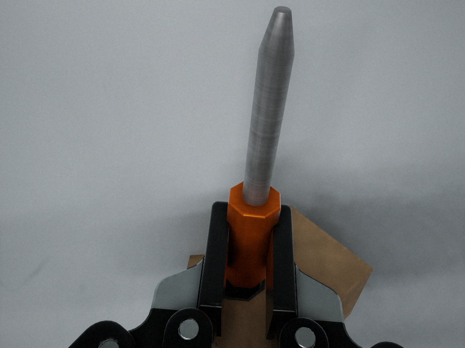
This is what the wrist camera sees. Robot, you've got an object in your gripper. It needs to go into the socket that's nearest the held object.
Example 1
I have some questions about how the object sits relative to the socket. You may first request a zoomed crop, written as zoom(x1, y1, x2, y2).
zoom(160, 158, 350, 348)
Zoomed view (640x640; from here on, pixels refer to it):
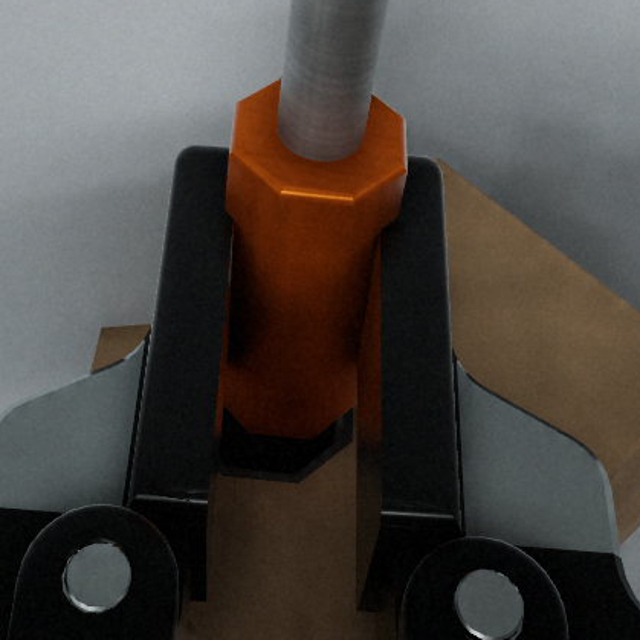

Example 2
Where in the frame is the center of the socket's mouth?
[266, 401]

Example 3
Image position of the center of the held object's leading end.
[283, 377]

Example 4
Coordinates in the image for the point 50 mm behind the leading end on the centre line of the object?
[332, 46]

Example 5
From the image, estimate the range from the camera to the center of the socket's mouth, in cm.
14.4 cm

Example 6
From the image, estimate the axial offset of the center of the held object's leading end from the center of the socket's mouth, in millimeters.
2.2 mm

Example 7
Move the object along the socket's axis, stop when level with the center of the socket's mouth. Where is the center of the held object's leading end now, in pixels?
[281, 388]

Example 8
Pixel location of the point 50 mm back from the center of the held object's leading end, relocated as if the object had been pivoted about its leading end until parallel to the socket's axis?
[328, 33]

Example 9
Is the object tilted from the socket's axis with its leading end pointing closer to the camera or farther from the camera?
Farther

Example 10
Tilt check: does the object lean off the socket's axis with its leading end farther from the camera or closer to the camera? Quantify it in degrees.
Farther, 2°

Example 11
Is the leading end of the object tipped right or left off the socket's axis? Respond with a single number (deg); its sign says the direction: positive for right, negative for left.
0

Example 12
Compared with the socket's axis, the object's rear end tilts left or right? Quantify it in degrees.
0°

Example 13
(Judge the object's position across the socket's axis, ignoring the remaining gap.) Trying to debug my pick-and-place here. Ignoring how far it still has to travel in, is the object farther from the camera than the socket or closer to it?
Farther
